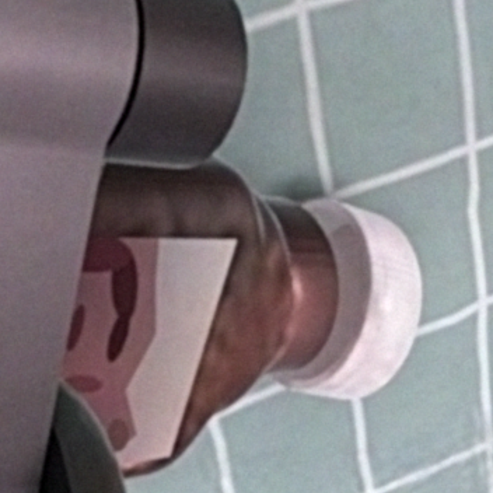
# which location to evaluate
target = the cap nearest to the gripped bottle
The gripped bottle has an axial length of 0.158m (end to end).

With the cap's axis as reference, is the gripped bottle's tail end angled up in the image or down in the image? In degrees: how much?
down, 12°
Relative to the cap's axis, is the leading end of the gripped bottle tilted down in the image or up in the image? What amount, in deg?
up, 12°
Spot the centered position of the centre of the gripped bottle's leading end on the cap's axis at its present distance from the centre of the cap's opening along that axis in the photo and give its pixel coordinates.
[274, 284]
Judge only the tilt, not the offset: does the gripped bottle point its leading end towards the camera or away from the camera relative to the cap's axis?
away
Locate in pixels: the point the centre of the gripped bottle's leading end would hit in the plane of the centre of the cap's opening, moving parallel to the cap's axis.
[307, 292]
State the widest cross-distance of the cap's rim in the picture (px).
174 px
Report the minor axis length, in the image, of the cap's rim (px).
106 px
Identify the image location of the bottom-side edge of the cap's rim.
[287, 378]
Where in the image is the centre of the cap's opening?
[306, 292]
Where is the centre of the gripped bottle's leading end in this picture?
[275, 284]
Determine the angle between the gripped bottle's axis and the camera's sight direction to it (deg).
47°
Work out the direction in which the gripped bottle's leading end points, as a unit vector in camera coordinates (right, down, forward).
[0.83, 0.08, 0.56]
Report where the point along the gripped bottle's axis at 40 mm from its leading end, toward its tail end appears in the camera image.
[116, 289]
